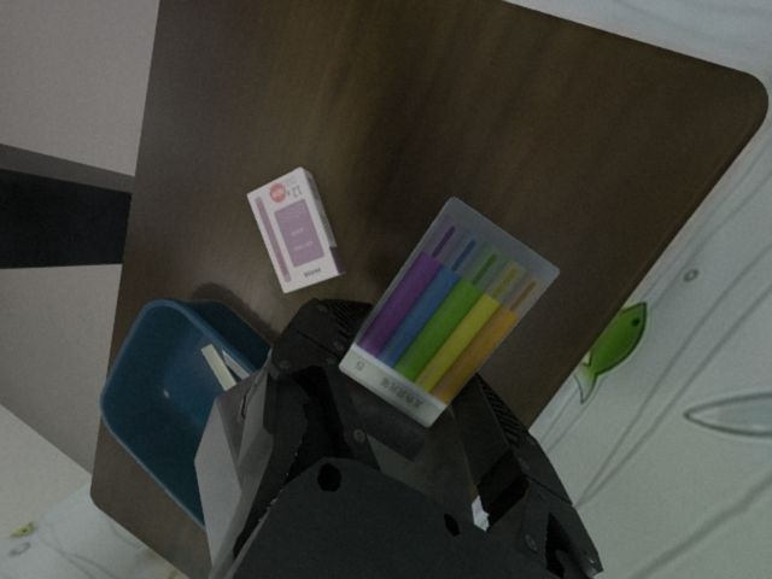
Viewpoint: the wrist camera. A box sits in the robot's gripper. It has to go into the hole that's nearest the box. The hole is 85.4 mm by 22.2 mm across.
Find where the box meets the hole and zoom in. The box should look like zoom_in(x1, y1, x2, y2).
zoom_in(190, 70, 660, 540)
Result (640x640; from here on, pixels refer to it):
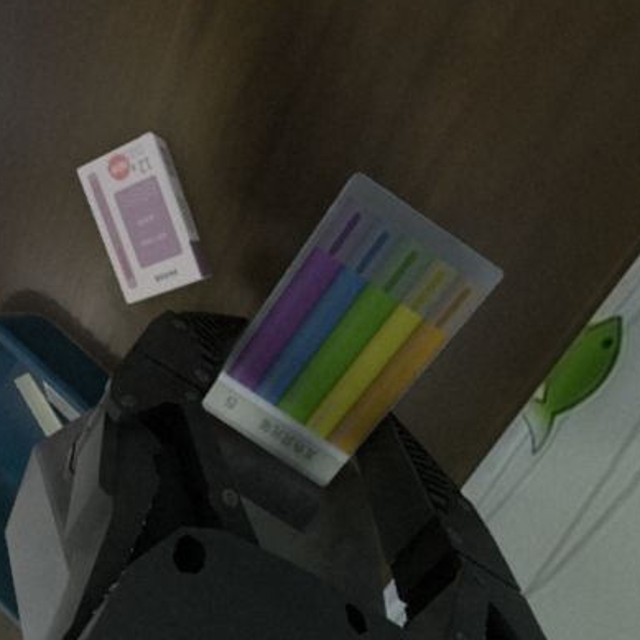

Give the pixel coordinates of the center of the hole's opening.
[238, 471]

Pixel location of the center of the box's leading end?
[261, 438]

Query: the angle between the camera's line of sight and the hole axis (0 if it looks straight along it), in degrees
48°

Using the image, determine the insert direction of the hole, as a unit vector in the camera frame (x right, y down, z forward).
[-0.44, 0.87, 0.24]

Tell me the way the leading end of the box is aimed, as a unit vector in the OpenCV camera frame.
[-0.55, 0.81, 0.19]

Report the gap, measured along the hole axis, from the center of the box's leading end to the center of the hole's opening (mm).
5.5 mm

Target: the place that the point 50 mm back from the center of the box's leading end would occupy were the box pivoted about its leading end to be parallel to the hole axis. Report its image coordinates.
[305, 363]

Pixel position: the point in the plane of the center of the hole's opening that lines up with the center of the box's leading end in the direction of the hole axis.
[257, 446]

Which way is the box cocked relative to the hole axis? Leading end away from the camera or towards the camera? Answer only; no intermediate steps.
towards

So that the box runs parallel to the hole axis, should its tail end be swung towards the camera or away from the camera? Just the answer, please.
towards

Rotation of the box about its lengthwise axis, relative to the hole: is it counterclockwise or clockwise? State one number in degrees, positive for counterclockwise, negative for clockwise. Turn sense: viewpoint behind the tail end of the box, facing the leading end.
7

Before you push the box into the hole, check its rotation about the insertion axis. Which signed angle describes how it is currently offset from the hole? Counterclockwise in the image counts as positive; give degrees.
+7°

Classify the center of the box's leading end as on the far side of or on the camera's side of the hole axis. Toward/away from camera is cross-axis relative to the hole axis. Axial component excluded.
far side

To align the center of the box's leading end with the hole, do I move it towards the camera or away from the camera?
towards

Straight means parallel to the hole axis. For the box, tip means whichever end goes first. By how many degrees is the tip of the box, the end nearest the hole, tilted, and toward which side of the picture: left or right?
7° to the left

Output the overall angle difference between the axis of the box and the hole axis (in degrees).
8°
